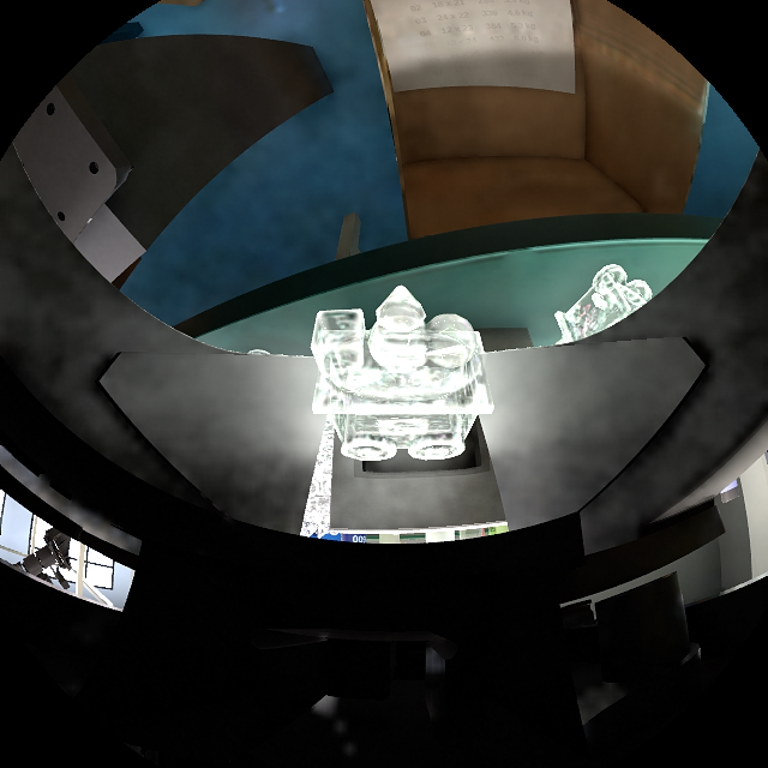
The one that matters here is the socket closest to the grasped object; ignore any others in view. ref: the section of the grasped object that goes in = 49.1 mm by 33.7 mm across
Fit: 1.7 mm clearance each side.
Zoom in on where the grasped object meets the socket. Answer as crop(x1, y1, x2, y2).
crop(260, 280, 520, 540)
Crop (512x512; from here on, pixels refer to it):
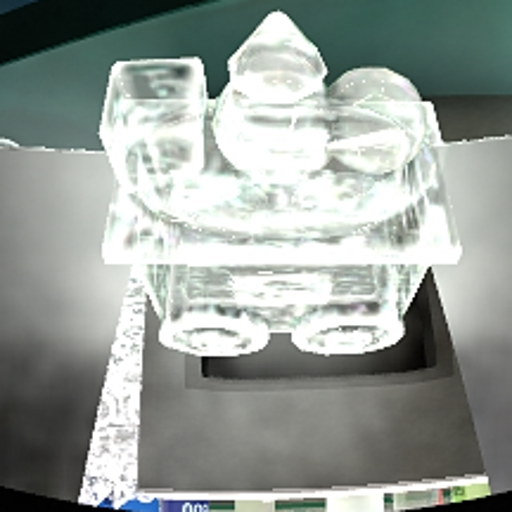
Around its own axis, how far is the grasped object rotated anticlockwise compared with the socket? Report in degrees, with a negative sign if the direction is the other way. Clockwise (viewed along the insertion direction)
-1
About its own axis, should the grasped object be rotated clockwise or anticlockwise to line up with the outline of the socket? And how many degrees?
anticlockwise, 1 deg
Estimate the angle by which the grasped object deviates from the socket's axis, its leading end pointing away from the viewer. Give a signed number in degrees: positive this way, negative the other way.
-1
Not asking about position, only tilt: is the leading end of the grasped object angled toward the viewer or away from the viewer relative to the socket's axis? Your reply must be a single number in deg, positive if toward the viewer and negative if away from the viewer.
1
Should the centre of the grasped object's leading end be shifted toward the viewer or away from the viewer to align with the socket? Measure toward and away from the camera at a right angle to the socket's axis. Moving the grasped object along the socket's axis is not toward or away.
toward
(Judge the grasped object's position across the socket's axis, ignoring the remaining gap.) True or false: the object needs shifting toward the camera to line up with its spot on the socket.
True
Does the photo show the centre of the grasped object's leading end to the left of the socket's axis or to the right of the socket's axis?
left
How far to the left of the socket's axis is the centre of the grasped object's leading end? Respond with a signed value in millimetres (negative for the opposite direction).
8.1
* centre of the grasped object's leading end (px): [280, 287]
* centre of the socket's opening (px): [316, 299]
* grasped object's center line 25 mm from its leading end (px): [277, 233]
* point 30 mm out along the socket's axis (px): [321, 240]
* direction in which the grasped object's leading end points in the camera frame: [0.08, 0.53, 0.85]
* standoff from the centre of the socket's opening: 4.1 mm
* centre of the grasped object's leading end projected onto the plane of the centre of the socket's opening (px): [281, 294]
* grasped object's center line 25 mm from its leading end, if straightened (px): [277, 236]
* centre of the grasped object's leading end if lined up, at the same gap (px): [316, 293]
